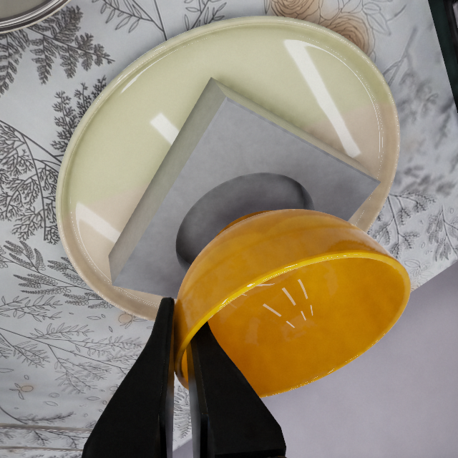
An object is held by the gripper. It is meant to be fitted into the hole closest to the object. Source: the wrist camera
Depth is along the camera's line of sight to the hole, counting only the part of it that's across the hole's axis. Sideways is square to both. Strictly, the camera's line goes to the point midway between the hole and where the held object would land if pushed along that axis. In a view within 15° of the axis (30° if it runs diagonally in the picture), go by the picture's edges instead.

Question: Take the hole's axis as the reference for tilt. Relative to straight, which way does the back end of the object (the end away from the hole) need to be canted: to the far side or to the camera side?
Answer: Camera side

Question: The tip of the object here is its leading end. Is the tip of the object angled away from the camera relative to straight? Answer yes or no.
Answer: no

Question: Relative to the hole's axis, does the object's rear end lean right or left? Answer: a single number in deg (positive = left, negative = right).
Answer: 3

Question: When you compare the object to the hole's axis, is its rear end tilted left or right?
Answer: left

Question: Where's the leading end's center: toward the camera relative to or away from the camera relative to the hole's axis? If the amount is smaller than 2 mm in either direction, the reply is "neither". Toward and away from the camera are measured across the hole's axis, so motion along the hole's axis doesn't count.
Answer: toward

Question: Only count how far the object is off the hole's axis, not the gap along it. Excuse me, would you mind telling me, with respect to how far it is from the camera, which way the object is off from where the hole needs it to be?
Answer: Too near the camera
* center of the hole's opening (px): [247, 236]
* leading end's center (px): [254, 247]
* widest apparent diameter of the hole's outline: 147 px
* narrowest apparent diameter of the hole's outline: 106 px
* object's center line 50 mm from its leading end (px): [290, 324]
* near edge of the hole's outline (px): [219, 184]
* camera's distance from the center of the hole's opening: 24.6 cm
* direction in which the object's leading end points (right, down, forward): [-0.29, -0.68, 0.67]
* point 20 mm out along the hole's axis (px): [260, 259]
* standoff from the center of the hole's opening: 16.0 mm
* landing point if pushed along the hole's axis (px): [245, 229]
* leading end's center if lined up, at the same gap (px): [257, 254]
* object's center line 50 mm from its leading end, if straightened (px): [292, 317]
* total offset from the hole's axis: 6.1 mm
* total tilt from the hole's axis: 6°
